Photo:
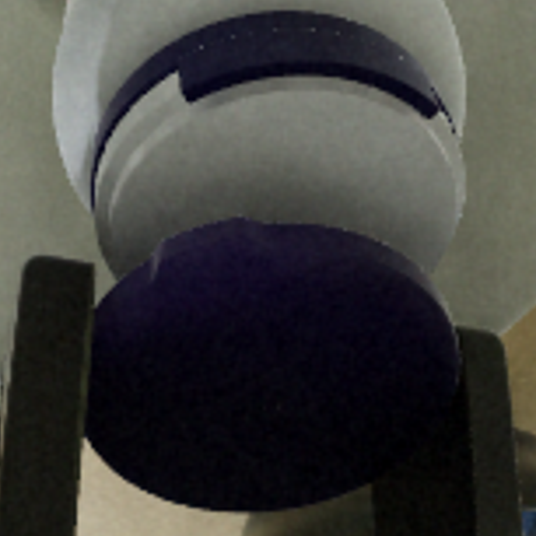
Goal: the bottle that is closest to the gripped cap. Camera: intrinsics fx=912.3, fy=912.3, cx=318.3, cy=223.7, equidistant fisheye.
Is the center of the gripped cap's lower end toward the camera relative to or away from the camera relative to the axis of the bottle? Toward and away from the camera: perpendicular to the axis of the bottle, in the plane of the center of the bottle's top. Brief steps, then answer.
Leading end at [264, 368], bottle at [287, 237]
Gap along the axis ≈ 7.9 mm
Pushed straight on, it lands at [255, 310]
Its miss has a component of 66.8 px away from the camera
Scale that way ≈ 6.74 px/mm
Offset = 66.8 / 6.74 = 9.9 mm
Final answer: away
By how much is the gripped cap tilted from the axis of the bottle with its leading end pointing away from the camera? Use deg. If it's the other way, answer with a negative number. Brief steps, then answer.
If it were straight, the gripped cap would be seen about 52° from end-on
It's seen about 47° from end-on
Its tail end leans 52 - 47 = 5° toward the camera, so its leading end points away from the camera
Final answer: 5
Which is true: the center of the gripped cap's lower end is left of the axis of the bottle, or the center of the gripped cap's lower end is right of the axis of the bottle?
left
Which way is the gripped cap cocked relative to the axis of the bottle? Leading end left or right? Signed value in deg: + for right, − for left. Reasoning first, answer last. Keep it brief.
Leading end at [264, 368]
10 mm back along its center line: [277, 445]
If it were straight, that would be at [277, 450]
The difference has a component of 1.0 px right
At about 10.7 px/mm, that's 1.0 / 10.7 = 0.1 mm
Its tail end leans asin(0.1 / 10) = 1° that way, so its leading end points left
Final answer: -1
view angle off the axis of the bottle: 44 degrees
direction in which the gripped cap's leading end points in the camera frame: [-0.16, -0.61, 0.78]
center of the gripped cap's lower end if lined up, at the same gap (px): [298, 295]
